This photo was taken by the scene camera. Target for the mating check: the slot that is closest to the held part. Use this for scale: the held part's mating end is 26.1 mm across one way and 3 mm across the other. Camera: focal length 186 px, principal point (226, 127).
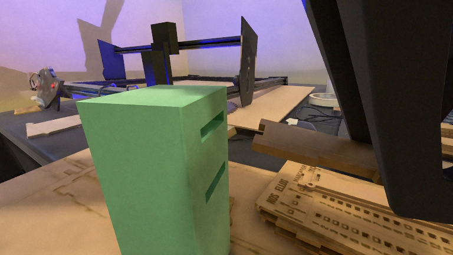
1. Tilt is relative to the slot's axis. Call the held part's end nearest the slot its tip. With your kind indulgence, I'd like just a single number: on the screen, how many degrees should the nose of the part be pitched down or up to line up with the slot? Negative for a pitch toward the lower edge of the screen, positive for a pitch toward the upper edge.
-9.7°
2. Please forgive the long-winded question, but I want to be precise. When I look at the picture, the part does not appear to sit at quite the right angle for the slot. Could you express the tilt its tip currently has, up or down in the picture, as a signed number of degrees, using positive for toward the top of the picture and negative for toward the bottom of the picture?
+9.7°
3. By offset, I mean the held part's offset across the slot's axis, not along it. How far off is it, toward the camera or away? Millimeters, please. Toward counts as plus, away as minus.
+5.7 mm
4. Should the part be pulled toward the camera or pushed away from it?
pushed
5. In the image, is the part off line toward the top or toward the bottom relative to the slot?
Toward the bottom
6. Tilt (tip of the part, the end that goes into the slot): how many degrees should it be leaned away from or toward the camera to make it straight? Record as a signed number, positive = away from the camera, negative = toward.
3.4°
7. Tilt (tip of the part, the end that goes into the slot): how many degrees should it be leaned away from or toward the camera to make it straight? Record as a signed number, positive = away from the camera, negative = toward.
3.4°
